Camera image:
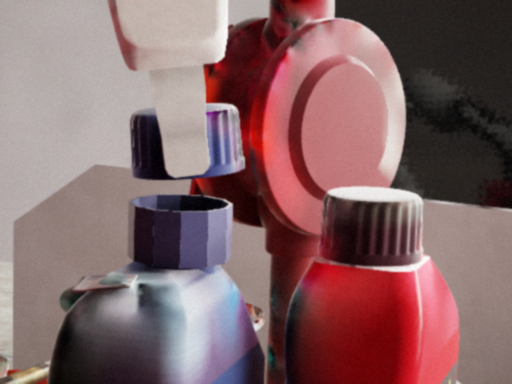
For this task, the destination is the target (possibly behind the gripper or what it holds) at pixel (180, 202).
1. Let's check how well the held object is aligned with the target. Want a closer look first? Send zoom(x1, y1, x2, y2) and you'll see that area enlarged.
zoom(70, 70, 300, 300)
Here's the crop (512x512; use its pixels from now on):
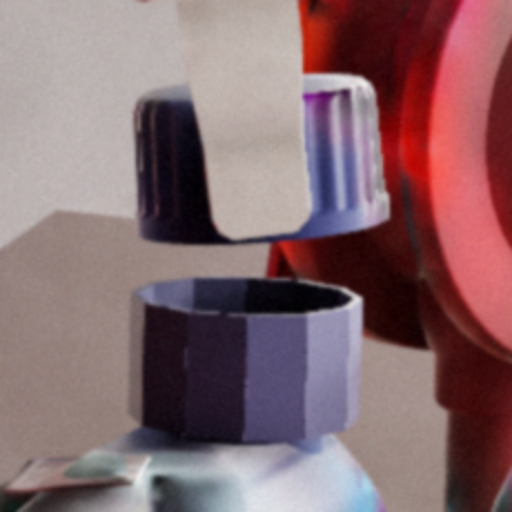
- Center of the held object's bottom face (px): (263, 224)
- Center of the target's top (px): (246, 295)
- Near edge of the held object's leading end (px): (263, 243)
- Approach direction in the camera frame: [-0.04, 0.99, 0.16]
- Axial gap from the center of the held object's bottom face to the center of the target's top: 0.0102 m
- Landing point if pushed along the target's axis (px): (261, 276)
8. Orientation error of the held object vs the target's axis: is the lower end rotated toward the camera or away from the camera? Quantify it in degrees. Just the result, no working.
0 degrees
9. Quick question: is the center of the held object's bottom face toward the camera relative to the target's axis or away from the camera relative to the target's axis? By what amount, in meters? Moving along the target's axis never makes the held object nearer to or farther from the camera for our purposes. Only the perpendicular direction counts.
Hard to tell from this view: somewhere between 0.0190 m away and 0.0300 m away. A closer look or another angle would help.
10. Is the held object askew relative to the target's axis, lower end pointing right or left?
Right
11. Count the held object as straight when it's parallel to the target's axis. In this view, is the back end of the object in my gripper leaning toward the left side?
Yes
